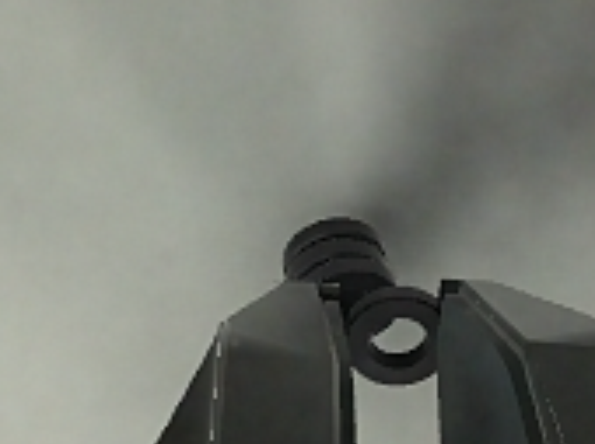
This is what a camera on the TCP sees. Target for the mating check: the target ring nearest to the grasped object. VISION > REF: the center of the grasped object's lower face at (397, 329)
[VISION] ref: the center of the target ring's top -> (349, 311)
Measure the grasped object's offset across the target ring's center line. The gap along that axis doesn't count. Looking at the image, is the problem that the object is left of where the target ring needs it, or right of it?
It's right of it.
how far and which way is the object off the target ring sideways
3.8 mm right
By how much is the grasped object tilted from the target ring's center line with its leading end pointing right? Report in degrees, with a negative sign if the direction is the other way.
5
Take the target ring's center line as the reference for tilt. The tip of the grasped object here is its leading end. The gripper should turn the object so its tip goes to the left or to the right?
So the tip goes to the left.
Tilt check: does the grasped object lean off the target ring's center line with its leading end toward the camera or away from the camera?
away
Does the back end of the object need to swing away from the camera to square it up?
Yes
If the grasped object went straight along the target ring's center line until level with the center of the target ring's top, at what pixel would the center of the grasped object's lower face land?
(391, 304)
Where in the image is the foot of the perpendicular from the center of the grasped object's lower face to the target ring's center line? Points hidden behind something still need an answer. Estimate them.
(354, 337)
